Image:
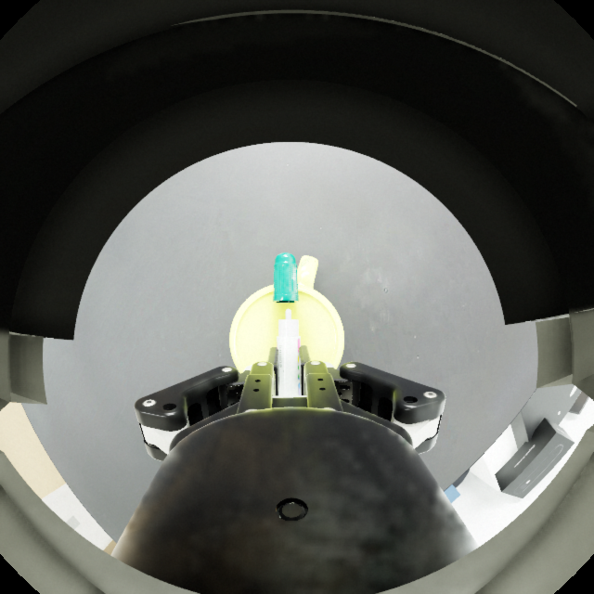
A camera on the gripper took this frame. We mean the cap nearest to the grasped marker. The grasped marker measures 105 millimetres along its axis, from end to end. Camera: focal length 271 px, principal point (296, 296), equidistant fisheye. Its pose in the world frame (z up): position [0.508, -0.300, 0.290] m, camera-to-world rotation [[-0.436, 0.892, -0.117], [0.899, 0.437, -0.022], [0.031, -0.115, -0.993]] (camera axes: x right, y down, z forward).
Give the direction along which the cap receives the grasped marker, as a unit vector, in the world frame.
[-0.89, -0.46, 0.00]
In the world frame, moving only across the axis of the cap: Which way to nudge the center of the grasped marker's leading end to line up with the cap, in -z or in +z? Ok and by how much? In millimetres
Can't tell exactly from this view: somewhere between 20.0 mm -z and 10.0 mm +z. I'd look again from closer, or from another side.
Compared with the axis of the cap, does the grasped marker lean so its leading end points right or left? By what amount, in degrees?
Right, 0.2°
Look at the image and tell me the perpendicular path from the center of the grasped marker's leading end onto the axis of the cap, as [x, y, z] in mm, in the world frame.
[0.7, -1.5, -1.8]
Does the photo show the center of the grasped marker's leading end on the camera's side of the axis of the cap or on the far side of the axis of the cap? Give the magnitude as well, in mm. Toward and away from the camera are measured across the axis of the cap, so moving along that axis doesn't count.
Can't tell exactly from this view: probably between 11.0 mm to the camera's side and 19.0 mm to the far side. I'd look again from closer, or from another side.
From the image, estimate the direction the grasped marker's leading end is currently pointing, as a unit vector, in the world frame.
[-0.89, -0.45, 0.00]
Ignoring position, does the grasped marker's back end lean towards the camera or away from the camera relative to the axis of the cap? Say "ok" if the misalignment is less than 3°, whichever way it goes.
ok
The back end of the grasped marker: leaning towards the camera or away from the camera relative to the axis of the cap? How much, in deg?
0.0°
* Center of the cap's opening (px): (285, 301)
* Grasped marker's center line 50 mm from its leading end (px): (289, 381)
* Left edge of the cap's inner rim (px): (275, 302)
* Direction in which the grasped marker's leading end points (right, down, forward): [-0.02, -0.99, 0.11]
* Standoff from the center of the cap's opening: 4.9 mm
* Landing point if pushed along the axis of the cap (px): (288, 301)
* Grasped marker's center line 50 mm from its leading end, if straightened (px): (289, 381)
